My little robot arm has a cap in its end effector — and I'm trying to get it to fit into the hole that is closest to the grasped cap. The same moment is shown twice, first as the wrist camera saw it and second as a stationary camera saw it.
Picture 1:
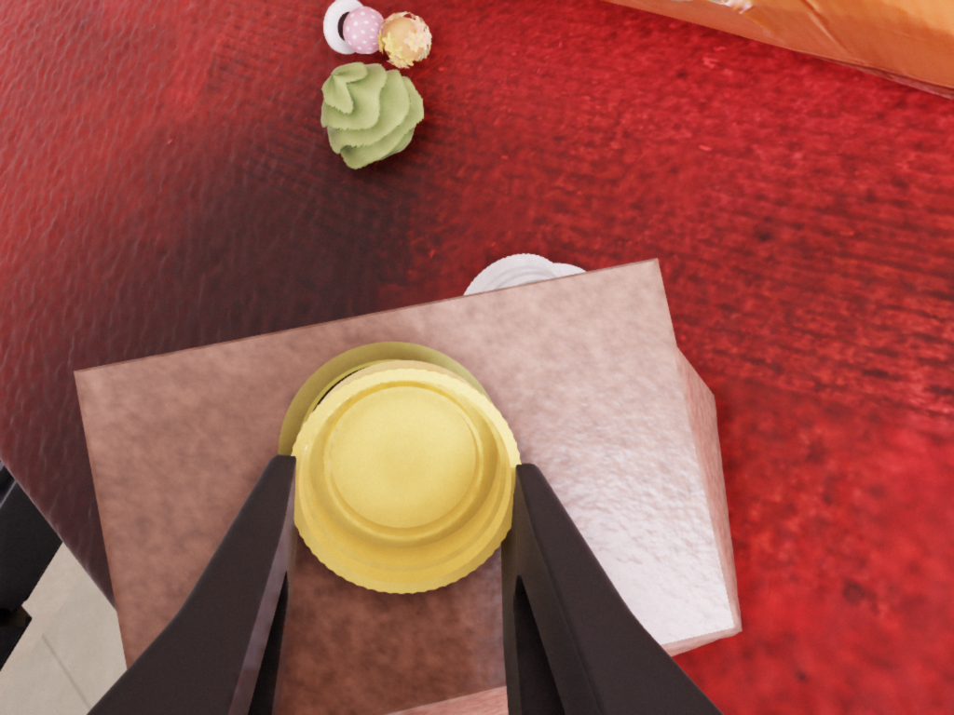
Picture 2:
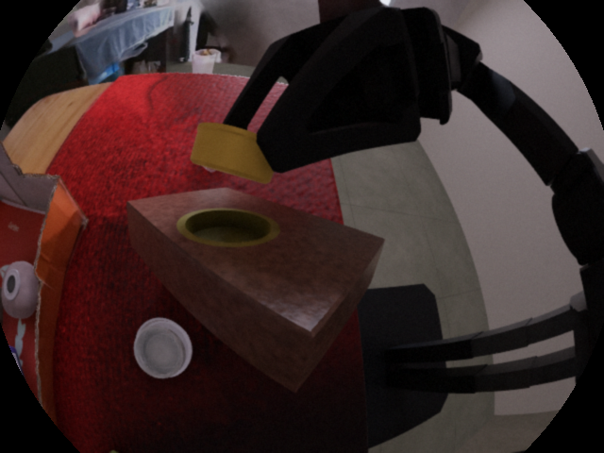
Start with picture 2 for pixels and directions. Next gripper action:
Swing the cap's rear end 12 degrees to the left and 9 degrees toward the viewer, pivoting on its leading end. Move the cap 1.1 mm to the right and 1.6 mm toward the viewer. Then slide it straight in.
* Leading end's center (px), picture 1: [403, 456]
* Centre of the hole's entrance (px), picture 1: [392, 453]
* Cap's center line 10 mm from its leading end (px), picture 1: [405, 476]
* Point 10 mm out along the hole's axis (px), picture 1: [391, 455]
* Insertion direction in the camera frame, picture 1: [-0.08, 0.08, 0.99]
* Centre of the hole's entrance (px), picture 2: [228, 223]
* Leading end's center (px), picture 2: [229, 173]
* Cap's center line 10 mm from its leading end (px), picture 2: [237, 146]
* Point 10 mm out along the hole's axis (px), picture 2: [230, 196]
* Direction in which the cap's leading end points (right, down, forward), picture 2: [-0.30, 0.95, 0.12]
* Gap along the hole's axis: 18.1 mm
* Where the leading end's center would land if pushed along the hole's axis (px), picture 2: [225, 221]
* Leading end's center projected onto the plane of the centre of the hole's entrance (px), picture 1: [404, 452]
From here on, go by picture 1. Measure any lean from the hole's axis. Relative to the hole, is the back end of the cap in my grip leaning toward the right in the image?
Yes
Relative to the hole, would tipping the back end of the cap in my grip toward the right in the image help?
No
